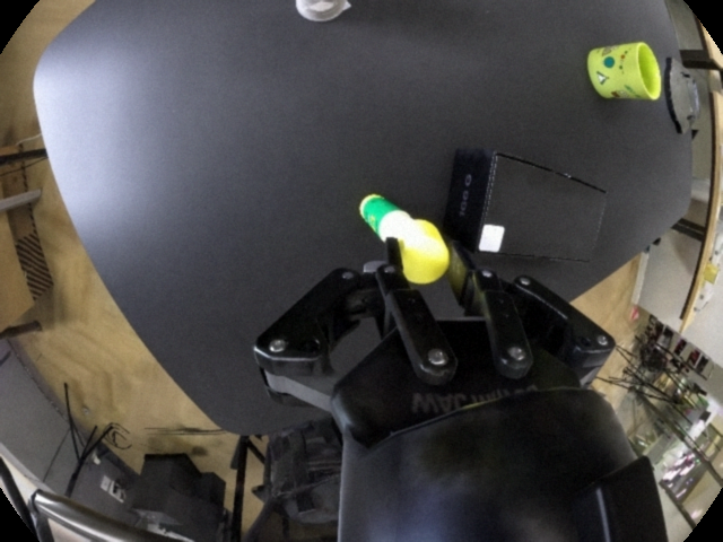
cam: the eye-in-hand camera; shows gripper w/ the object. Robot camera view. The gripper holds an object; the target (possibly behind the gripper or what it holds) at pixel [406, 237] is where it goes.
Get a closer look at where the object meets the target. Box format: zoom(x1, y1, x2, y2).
zoom(340, 170, 460, 290)
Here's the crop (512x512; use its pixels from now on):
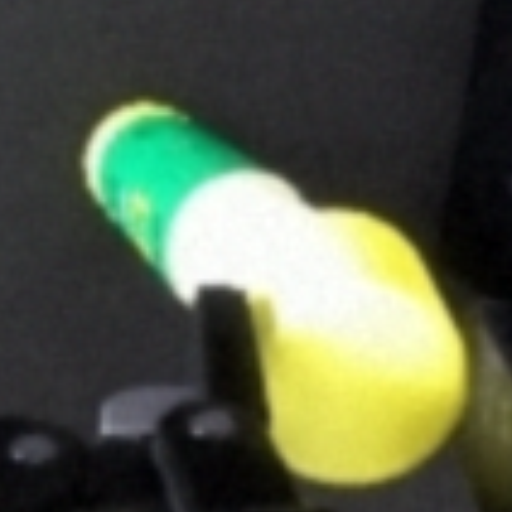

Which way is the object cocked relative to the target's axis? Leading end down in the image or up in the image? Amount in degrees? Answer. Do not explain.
up, 6 deg

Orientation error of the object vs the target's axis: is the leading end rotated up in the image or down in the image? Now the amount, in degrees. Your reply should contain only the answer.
up, 6 deg

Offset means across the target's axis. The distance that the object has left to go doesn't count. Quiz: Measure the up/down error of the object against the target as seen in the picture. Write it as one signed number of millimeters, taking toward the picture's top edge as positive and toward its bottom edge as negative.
+3.0 mm

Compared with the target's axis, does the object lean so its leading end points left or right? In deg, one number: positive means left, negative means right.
-12

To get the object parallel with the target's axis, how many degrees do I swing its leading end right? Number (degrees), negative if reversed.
-12
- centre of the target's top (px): (284, 287)
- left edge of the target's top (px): (213, 290)
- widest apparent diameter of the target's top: 146 px
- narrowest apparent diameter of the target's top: 132 px
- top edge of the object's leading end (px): (338, 210)
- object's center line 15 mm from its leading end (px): (345, 346)
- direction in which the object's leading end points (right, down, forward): [0.03, -0.49, 0.87]
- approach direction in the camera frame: [-0.18, -0.39, 0.90]
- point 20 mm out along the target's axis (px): (326, 324)
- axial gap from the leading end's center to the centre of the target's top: 1.93 cm
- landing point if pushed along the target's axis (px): (290, 269)
